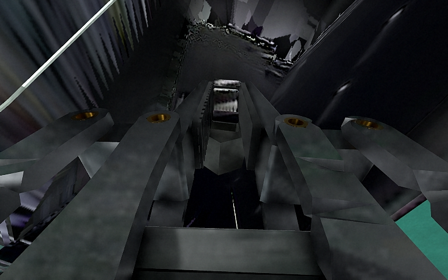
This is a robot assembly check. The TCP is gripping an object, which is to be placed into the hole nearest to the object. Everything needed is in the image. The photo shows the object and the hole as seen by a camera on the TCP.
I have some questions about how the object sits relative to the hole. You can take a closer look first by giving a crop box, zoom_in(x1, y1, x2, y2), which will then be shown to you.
zoom_in(170, 60, 270, 160)
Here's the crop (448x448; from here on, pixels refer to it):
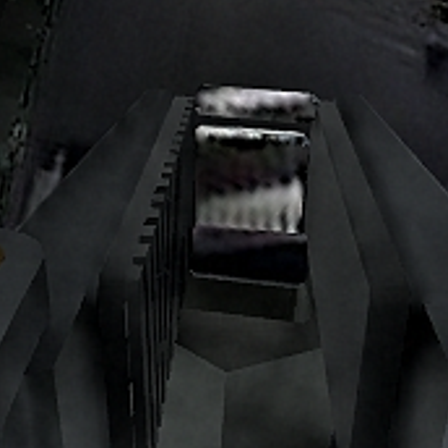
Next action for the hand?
Swing the object's rear end 16.5° toward the viewer, pivoting on its leading end. Then slide it straight in.
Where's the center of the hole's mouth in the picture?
x=242, y=285
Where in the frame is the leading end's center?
x=244, y=274
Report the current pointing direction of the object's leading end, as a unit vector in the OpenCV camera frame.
[-0.08, 0.89, 0.45]
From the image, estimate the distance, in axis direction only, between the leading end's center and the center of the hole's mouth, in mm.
2.5
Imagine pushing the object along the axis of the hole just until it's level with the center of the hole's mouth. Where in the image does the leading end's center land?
x=243, y=287
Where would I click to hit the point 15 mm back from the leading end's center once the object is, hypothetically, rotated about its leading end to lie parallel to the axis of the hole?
x=251, y=192
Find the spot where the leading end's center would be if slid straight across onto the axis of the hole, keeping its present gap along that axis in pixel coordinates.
x=243, y=273
